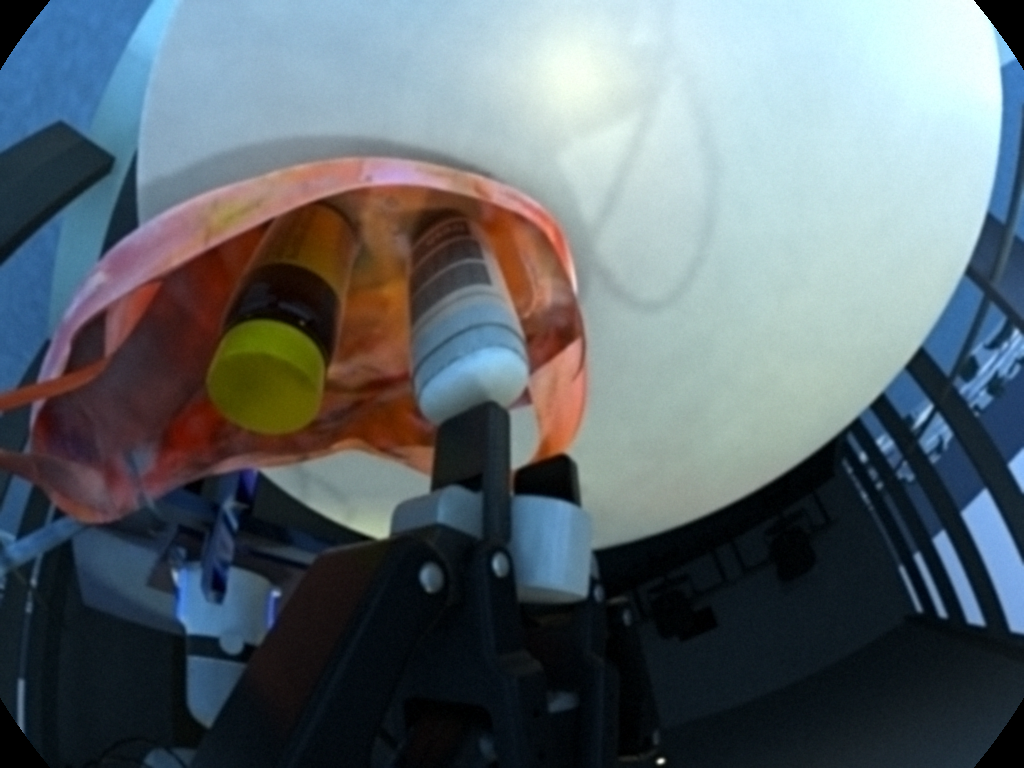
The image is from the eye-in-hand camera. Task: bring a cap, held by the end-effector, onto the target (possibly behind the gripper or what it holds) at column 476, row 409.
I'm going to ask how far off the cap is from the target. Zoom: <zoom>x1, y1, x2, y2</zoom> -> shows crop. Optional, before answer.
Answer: <zoom>400, 380, 640, 620</zoom>
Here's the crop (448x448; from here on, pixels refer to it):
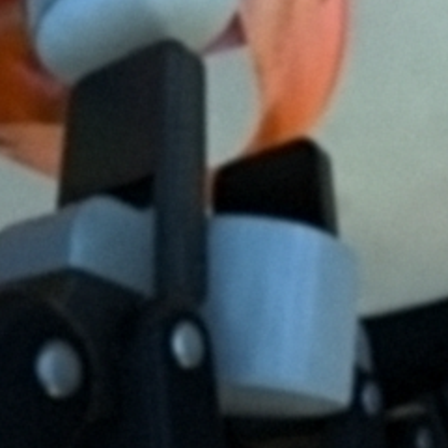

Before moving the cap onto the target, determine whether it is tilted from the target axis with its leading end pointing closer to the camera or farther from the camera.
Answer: closer

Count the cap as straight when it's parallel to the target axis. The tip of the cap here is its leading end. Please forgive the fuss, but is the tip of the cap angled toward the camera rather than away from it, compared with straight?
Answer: Yes

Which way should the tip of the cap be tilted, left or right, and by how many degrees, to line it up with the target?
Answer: Left, 19 degrees

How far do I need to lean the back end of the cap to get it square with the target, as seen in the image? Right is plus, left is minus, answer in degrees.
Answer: 19°

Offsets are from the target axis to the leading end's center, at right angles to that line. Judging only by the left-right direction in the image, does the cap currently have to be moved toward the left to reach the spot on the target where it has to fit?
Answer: Yes

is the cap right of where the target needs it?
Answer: yes

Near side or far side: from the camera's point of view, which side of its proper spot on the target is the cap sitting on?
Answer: Far side

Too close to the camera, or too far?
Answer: Too far.
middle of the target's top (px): (143, 55)
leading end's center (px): (209, 258)
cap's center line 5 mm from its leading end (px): (205, 291)
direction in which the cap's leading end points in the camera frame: [0.13, -0.80, 0.58]
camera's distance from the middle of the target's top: 13.2 cm
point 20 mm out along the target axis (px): (162, 154)

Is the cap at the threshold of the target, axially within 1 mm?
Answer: no
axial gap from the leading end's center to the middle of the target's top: 38 mm
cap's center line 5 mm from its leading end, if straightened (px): (216, 289)
